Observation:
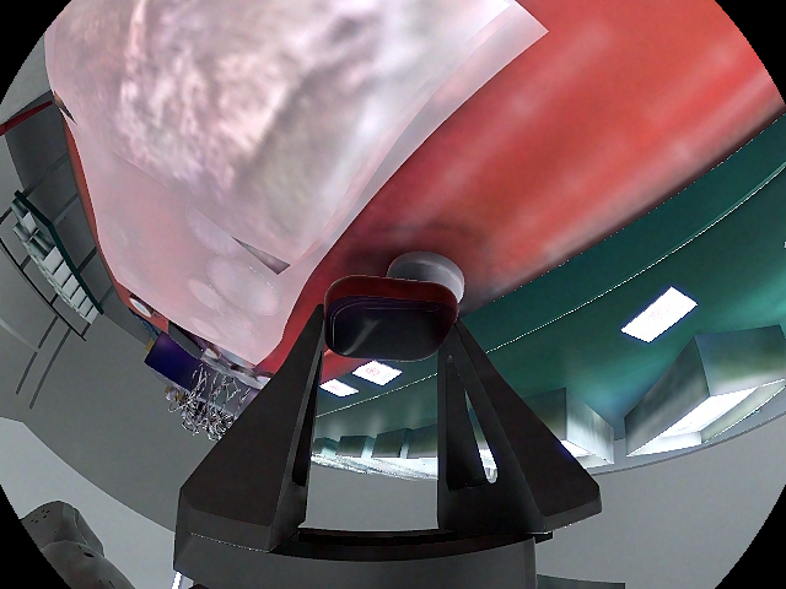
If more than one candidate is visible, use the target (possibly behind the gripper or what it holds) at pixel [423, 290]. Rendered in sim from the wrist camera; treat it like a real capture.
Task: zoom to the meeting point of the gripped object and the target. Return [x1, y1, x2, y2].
[280, 150, 520, 390]
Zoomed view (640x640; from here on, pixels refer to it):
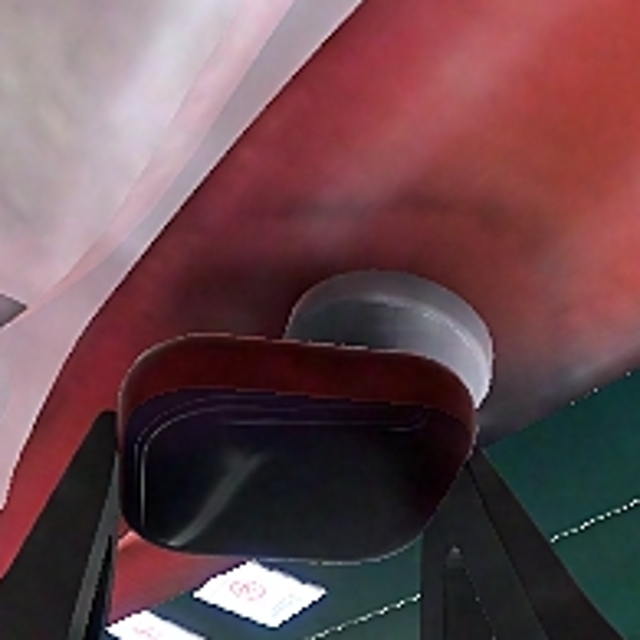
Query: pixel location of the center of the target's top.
(383, 374)
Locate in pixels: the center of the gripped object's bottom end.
(286, 425)
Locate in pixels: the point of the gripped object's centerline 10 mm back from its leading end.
(288, 488)
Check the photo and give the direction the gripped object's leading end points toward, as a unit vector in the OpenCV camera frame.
[-0.04, -0.77, 0.64]
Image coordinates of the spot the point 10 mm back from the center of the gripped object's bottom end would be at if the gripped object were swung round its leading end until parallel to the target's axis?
(267, 487)
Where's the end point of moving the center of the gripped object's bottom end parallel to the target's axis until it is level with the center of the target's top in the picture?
(305, 361)
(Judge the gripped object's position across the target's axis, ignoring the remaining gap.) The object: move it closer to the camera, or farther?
Closer
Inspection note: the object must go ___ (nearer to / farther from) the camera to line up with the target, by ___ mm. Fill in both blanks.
Nearer to, 2 mm
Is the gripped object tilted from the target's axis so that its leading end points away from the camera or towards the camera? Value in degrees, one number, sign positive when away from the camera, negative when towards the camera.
3
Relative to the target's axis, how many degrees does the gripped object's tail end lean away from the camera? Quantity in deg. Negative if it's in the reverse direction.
-3
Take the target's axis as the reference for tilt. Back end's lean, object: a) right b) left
a
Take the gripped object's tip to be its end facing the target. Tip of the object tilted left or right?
Left
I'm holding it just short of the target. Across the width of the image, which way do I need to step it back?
To the right.
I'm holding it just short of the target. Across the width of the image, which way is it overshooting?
To the left.
